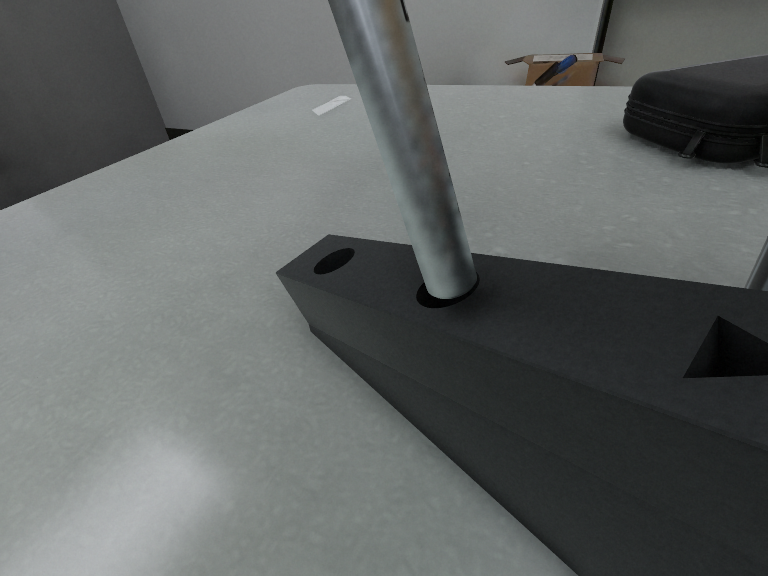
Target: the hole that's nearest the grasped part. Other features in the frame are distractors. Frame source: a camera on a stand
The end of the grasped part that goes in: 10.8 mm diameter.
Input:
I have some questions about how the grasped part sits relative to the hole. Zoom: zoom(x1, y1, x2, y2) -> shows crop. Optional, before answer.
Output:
zoom(280, 80, 610, 410)
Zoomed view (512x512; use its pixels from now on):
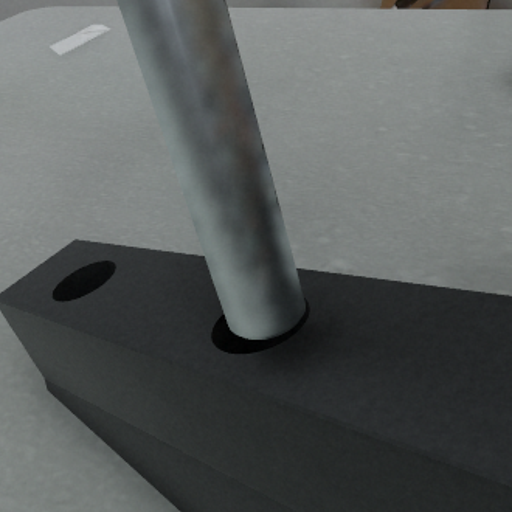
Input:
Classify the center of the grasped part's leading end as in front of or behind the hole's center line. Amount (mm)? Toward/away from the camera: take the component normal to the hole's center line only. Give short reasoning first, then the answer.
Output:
Leading end at [268, 319], hole at [259, 321]
Gap along the axis ≈ 4.9 mm
Pushed straight in, it lands at [278, 347]
Its miss has a component of 31.8 px toward the viewer
Scale that way ≈ 3.75 px/mm
Offset = 31.8 / 3.75 = 8.5 mm
So: in front, 8.5 mm
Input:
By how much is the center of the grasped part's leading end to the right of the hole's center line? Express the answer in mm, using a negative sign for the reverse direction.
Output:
1.2
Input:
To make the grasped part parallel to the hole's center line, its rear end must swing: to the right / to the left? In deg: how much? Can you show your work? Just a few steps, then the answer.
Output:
Leading end at [268, 319]
30 mm back along its center line: [203, 105]
If it were straight, that would be at [186, 112]
The difference has a component of 18.4 px to the right
At about 8.94 px/mm, that's 18.4 / 8.94 = 2.1 mm
Its rear end leans asin(2.1 / 30) = 4° that way, so its leading end points to the left
So: left, 4°
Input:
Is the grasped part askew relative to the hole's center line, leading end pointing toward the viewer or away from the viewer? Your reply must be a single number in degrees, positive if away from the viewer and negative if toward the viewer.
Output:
0
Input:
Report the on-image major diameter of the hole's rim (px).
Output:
103 px
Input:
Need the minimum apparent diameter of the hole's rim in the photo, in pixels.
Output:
54 px
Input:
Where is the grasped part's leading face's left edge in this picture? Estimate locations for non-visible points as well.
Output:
[230, 332]
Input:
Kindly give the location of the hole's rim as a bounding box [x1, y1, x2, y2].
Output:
[211, 291, 309, 354]
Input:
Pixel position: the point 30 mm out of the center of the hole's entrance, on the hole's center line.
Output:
[185, 139]
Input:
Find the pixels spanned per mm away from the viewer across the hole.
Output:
3.5
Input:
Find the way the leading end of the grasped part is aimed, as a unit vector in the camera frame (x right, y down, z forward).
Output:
[0.33, 0.81, 0.49]
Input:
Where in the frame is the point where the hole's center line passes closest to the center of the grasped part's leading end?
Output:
[248, 294]
